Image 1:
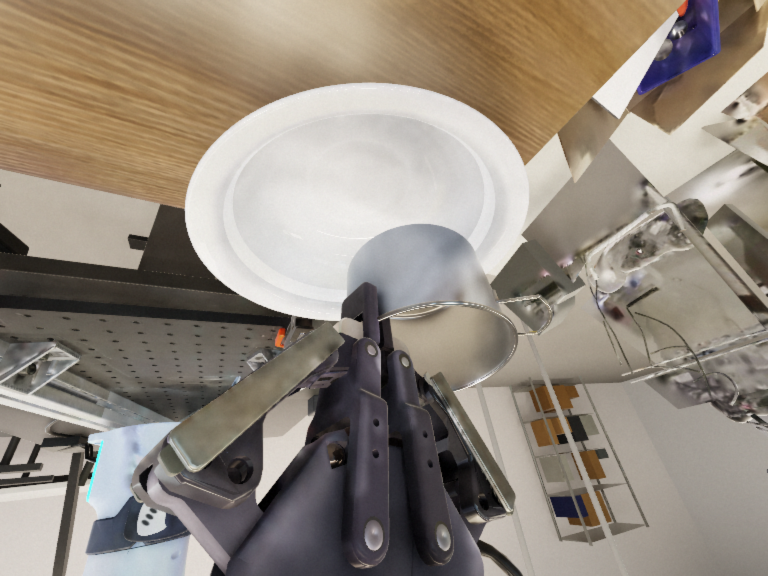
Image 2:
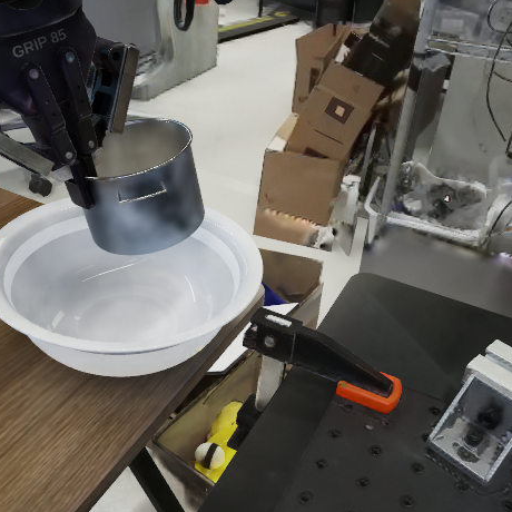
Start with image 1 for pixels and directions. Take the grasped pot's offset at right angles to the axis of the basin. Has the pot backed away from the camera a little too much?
Yes
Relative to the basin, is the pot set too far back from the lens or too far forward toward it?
Too far back from the lens, 14.9 mm.
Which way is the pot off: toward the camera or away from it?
Away from the camera, 14.9 mm.
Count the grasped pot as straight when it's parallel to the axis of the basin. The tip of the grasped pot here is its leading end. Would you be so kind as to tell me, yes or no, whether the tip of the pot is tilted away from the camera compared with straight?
Yes
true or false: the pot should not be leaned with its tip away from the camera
true
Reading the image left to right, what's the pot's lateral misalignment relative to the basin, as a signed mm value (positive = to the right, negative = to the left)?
+30.0 mm
